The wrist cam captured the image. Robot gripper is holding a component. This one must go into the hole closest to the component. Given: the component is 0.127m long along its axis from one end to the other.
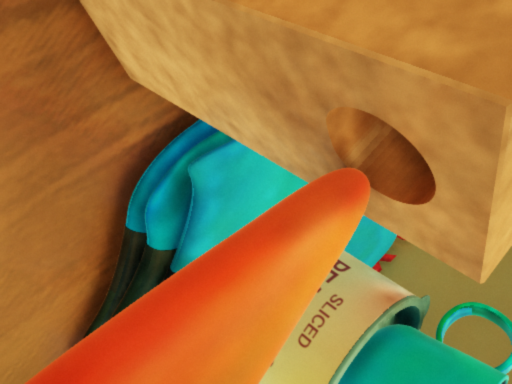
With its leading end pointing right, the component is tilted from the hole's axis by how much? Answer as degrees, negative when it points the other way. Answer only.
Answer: 3
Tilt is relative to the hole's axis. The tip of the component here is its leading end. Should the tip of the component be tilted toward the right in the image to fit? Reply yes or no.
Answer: no
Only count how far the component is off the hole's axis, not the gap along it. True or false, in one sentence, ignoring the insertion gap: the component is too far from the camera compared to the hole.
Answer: True, it is too far from the camera.
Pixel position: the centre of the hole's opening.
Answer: [376, 157]
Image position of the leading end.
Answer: [362, 174]
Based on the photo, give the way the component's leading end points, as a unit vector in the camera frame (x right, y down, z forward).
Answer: [0.71, -0.67, 0.24]
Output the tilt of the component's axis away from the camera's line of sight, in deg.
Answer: 66°
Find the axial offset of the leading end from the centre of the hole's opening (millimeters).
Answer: 0.0 mm
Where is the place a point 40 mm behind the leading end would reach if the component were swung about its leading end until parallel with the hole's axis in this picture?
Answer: [184, 375]
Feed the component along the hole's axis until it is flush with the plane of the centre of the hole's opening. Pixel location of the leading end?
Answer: [362, 174]
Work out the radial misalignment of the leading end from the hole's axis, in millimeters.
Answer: 7.5 mm
